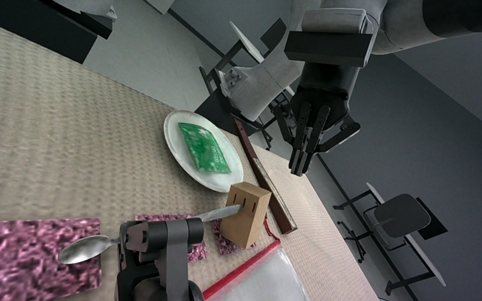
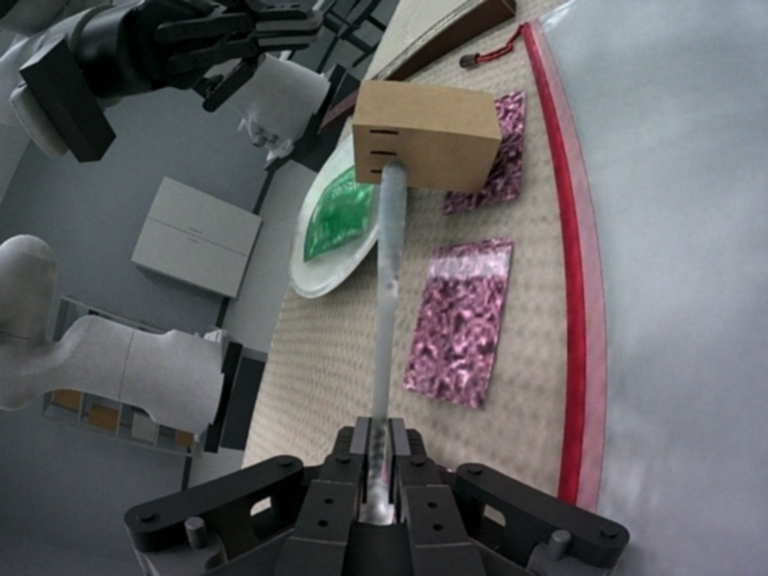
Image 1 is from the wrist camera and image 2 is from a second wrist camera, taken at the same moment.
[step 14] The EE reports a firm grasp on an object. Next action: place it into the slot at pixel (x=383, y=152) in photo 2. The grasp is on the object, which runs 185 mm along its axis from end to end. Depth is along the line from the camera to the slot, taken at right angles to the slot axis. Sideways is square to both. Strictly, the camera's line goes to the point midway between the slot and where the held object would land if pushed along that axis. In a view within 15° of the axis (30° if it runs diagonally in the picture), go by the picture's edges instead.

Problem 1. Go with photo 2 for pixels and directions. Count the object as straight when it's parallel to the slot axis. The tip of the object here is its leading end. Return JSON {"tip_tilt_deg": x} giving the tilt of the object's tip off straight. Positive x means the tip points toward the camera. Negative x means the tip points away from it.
{"tip_tilt_deg": 10.3}
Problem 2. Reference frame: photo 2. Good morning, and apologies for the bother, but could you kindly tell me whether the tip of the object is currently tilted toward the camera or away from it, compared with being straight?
Toward
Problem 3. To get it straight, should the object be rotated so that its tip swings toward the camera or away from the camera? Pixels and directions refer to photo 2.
Away from the camera
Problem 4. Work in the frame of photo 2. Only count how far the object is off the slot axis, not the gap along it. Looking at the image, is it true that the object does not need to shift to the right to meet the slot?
Yes
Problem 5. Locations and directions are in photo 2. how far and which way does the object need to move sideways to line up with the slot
7 mm left
